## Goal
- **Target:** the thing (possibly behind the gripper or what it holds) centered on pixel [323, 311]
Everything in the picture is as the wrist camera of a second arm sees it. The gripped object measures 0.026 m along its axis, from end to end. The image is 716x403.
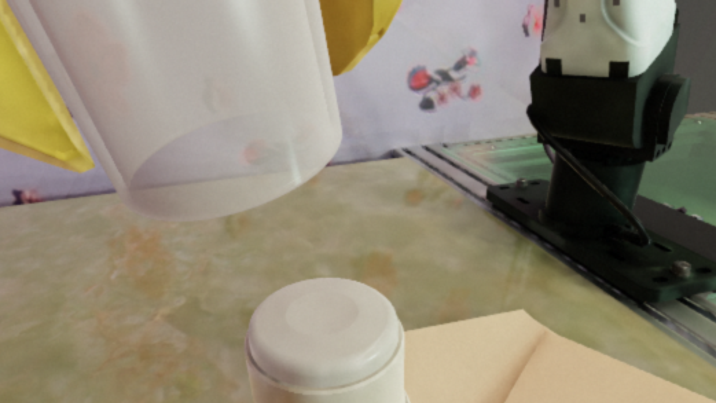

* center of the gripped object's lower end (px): x=232, y=156
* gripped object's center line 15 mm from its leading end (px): x=180, y=12
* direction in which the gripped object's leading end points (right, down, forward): [0.19, 0.77, 0.61]
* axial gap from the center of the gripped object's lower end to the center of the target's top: 22.3 mm
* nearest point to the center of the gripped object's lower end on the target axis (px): x=313, y=150
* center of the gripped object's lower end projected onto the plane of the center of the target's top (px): x=256, y=316
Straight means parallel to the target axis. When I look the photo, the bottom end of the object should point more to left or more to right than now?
left
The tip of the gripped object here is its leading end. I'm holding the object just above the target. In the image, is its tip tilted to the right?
Yes
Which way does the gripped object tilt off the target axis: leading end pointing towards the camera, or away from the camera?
away
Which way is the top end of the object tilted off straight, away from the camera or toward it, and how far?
Toward the camera, 10 degrees
